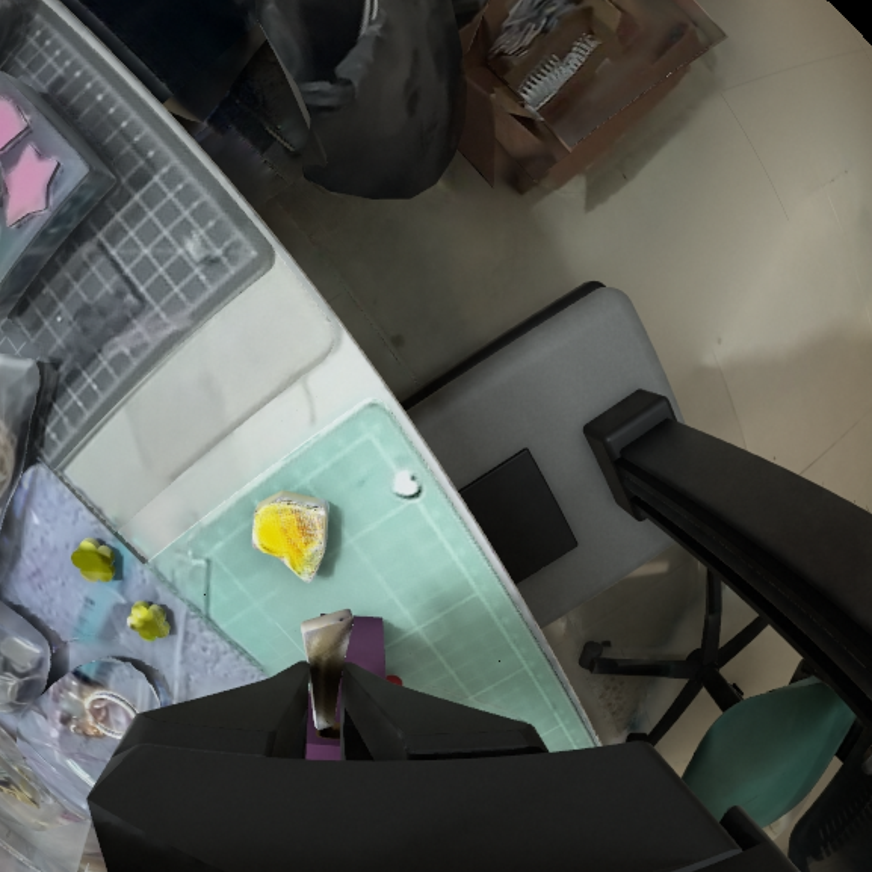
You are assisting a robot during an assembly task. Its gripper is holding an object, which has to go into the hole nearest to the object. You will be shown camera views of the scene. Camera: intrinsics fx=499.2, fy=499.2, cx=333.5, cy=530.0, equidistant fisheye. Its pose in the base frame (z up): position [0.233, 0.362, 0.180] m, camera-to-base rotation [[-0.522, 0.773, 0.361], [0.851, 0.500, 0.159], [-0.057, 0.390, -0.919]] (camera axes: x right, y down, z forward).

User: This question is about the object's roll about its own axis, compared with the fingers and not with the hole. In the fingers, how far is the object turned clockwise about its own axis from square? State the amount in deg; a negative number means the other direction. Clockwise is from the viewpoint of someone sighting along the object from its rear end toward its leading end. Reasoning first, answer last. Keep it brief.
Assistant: Across its leading end, its midline runs from (314, 725) to (333, 722)
Square in the fingers, that would run from (314, 723) to (333, 723)
So it's rolled about 14° counterclockwise
Answer: -14

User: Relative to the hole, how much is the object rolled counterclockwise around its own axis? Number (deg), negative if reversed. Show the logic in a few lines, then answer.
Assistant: Across its leading end, its midline runs from (314, 725) to (333, 722)
Matched to the hole, that would run from (314, 722) to (333, 724)
So it's rolled about 18° counterclockwise
Answer: 18

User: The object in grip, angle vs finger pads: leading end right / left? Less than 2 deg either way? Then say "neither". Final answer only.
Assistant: neither

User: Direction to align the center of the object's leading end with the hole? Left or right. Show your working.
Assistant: Leading end at (324, 723), hole at (335, 730)
Gap along the axis ≈ 4.7 mm
Pushed straight in, it lands at (323, 734)
Its miss has a component of 12.1 px left
Scale that way ≈ 3.25 px/mm
Offset = 12.1 / 3.25 = 3.7 mm
Answer: Right

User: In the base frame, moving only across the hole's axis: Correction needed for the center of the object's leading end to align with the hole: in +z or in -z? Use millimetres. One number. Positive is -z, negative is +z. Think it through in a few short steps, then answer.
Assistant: Move right ≈ 3.7 mm, along [-0.48, 0.87, -0.02]
Move away from the camera ≈ 1.8 mm, along [0.01, -0.02, -1.00]
z: 3.7 × -0.02 + 1.8 × -1.0 = -1.9 mm
Answer: 1.9

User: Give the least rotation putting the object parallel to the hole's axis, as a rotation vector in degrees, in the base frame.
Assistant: [3, -6, 0]

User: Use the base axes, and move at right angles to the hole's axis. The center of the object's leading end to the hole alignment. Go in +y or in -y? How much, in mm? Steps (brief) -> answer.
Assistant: Move right ≈ 3.7 mm, along [-0.48, 0.87, -0.02]
Move away from the camera ≈ 1.8 mm, along [0.01, -0.02, -1.00]
y: 3.7 × 0.87 + 1.8 × -0.02 = 3.2 mm
Answer: 3.2 mm +y

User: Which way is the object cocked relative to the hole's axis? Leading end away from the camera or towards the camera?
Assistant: Away

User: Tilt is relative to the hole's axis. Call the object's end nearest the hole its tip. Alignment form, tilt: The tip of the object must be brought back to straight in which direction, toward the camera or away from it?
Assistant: The tip must be brought back 7° toward the camera.

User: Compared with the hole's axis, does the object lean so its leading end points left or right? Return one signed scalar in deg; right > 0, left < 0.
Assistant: 0

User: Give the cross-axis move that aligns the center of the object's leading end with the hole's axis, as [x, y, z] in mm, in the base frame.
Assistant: [-1.8, 3.2, -1.9]

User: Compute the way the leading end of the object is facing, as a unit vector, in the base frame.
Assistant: [0.87, 0.48, -0.12]

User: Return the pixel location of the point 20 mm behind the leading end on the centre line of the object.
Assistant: (325, 679)

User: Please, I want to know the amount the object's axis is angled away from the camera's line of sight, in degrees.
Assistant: 38

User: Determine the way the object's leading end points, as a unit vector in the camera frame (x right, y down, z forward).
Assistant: [-0.04, 0.86, 0.50]

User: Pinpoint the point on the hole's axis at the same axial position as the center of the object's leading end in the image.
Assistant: (336, 720)
